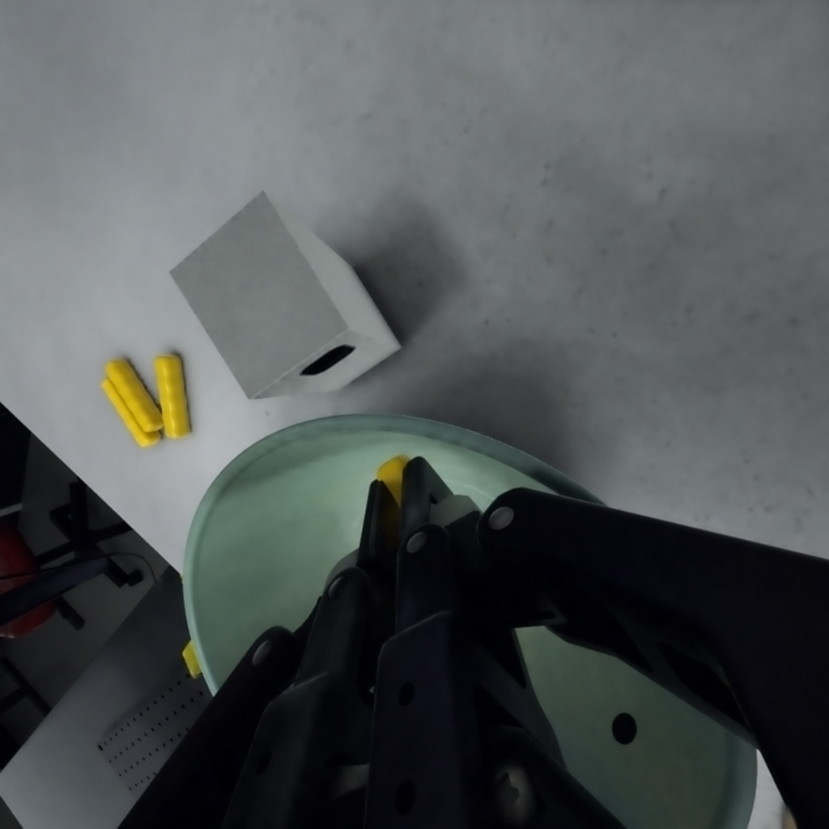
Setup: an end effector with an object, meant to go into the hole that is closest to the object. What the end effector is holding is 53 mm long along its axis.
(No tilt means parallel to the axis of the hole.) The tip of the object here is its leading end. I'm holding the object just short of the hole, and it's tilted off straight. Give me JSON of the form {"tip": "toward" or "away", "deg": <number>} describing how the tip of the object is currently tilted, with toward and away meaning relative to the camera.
{"tip": "away", "deg": 7}
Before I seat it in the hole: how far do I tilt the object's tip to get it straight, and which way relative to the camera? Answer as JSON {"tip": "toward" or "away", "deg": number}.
{"tip": "toward", "deg": 7}
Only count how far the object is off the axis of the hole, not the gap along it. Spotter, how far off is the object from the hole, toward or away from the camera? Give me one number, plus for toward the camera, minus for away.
+2.3 mm
